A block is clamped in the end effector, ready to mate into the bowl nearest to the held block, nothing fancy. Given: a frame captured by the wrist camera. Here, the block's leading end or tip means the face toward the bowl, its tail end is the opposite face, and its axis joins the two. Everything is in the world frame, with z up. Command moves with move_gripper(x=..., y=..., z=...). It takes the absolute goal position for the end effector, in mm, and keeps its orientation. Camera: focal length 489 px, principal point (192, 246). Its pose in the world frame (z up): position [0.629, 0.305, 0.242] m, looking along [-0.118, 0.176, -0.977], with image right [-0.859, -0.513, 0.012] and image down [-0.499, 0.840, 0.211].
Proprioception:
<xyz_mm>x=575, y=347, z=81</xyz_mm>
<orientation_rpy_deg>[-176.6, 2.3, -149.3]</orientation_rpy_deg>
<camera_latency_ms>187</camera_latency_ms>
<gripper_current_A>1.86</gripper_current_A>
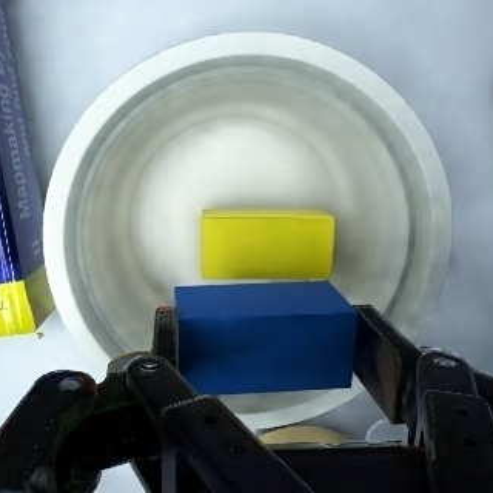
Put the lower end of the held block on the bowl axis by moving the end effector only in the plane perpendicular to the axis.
move_gripper(x=589, y=325, z=81)
